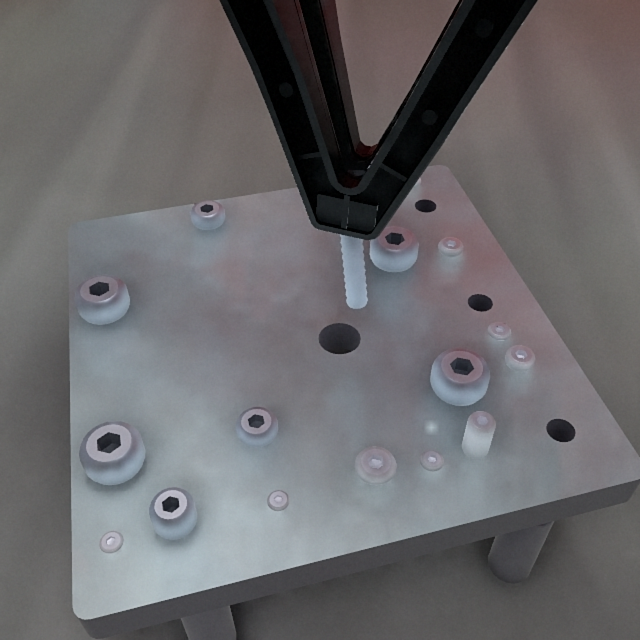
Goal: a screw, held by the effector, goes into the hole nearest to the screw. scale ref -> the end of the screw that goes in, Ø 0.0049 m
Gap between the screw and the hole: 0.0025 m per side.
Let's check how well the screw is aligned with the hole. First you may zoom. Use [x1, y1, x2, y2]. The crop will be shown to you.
[250, 170, 440, 360]
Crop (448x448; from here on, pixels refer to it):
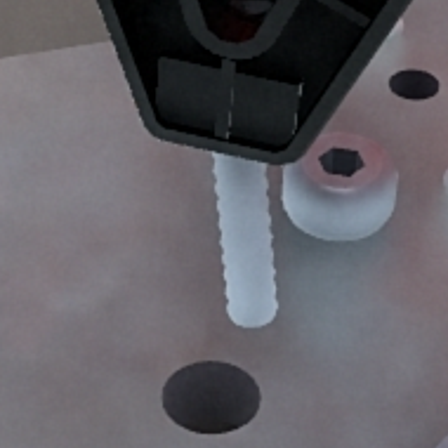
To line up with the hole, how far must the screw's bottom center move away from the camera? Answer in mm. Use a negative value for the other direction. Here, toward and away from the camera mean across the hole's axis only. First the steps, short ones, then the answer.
Bottom at x=252, y=314, hole at x=211, y=397
Gap along the axis ≈ 8.5 mm
Pushed straight in, it lands at x=250, y=374
Its miss has a component of 24.0 px away from the camera
Scale that way ≈ 7.28 px/mm
Offset = 24.0 / 7.28 = 3.3 mm
=> -3.3
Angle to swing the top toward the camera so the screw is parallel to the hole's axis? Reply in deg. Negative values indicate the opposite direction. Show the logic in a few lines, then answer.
Bottom at x=252, y=314
10 mm back along its center line: x=245, y=226
If it were straight, that would be at x=256, y=238
The difference has a component of 13.4 px away from the camera
At about 7.13 px/mm, that's 13.4 / 7.13 = 1.9 mm
Its top leans asin(1.9 / 10) = 11° that way, so its bottom points toward the camera
=> +11
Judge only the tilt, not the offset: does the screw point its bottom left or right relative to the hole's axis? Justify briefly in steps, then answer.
Bottom at x=252, y=314
10 mm back along its center line: x=245, y=226
If it were straight, that would be at x=256, y=238
The difference has a component of 11.4 px left
At about 10.67 px/mm, that's 11.4 / 10.67 = 1.1 mm
Its top leans asin(1.1 / 10) = 6° that way, so its bottom points right
=> Right
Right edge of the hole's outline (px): x=261, y=398
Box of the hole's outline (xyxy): [161, 360, 261, 434]
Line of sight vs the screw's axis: 56°
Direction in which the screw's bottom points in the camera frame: [0.10, 0.82, 0.57]
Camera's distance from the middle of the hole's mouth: 16.7 cm
